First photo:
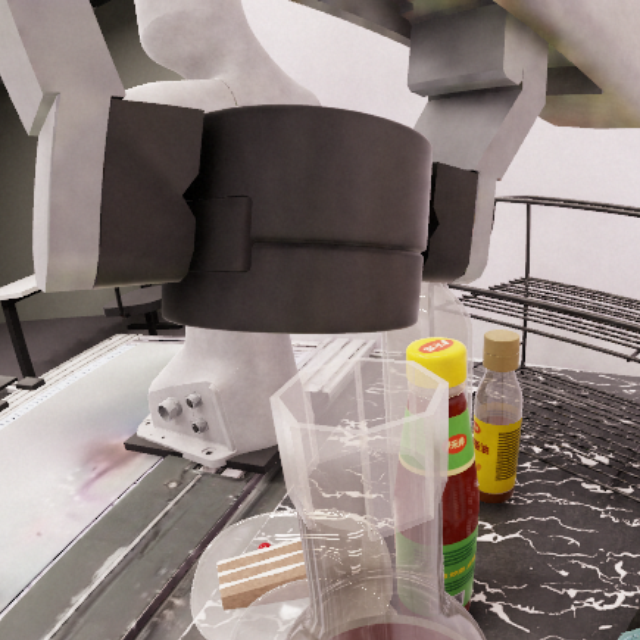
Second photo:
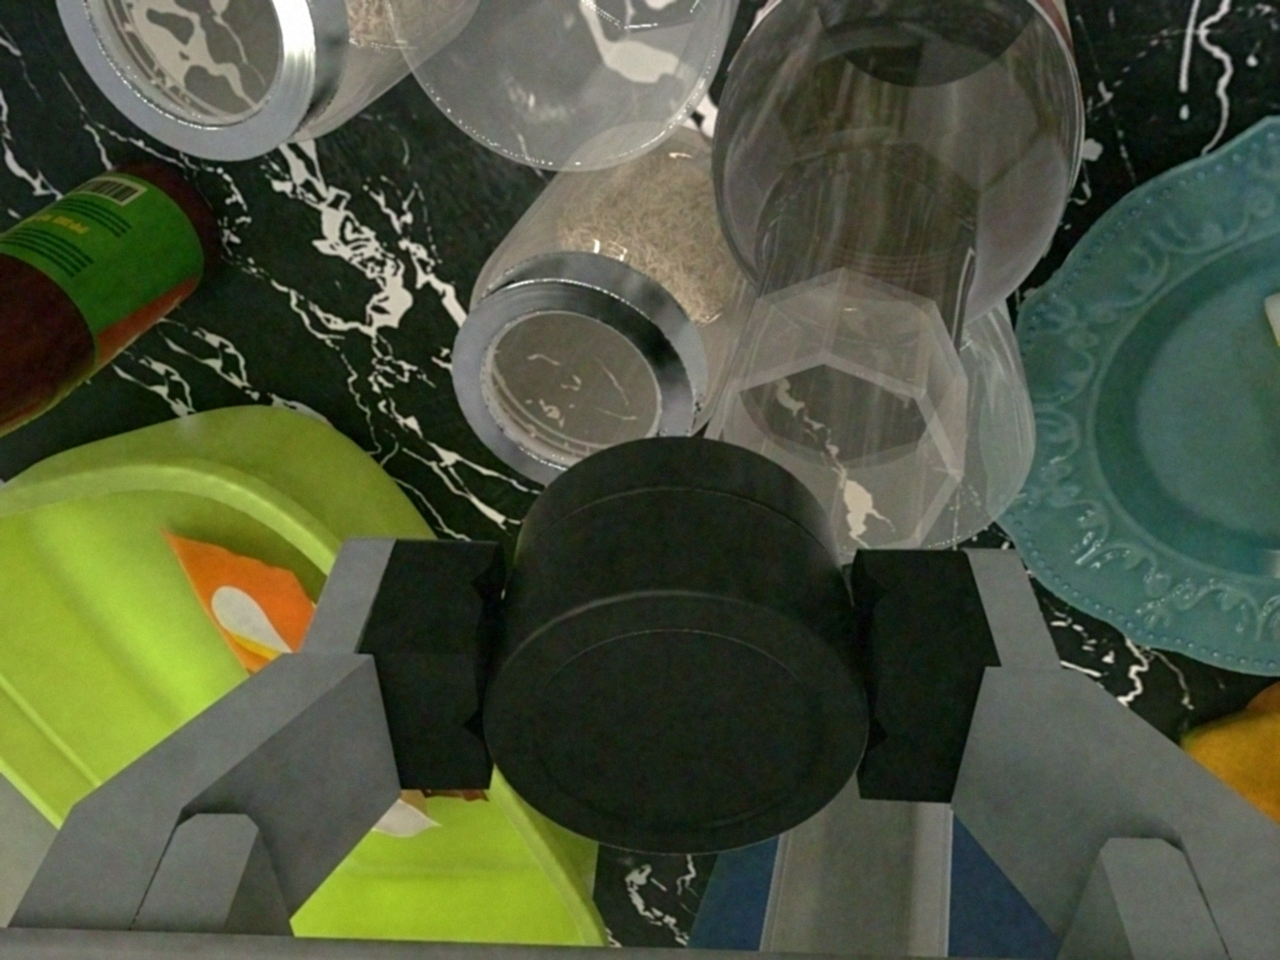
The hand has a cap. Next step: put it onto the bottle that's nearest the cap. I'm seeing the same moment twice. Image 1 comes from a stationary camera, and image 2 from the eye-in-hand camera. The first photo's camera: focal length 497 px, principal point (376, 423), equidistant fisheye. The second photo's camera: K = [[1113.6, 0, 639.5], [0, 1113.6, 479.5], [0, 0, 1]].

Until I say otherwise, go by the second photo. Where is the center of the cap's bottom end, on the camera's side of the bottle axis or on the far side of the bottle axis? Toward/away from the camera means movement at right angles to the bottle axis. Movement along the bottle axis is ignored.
far side

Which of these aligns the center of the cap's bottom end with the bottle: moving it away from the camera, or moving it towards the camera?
towards

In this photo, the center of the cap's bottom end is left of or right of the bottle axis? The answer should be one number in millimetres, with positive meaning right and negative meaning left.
-12

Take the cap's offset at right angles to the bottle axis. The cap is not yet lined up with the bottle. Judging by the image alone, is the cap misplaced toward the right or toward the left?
Toward the left

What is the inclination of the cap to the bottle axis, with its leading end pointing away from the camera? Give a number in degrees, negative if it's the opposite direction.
4

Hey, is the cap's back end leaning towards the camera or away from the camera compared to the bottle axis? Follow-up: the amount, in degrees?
towards, 4 degrees

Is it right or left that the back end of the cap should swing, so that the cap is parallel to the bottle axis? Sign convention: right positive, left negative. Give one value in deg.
-12
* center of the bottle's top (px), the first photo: (359, 389)
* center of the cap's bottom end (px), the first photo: (289, 314)
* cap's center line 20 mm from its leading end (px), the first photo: (298, 162)
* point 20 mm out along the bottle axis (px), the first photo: (349, 268)
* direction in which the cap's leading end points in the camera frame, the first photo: [-0.07, 0.94, 0.33]
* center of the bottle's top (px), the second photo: (825, 466)
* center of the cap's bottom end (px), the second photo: (676, 567)
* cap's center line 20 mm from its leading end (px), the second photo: (674, 711)
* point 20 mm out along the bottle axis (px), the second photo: (801, 586)
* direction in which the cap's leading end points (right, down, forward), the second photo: [0.04, -0.57, 0.82]
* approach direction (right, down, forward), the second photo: [0.25, -0.59, 0.77]
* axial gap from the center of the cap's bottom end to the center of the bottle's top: 17 mm
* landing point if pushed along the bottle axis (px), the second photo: (708, 473)
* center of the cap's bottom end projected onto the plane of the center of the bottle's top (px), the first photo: (305, 426)
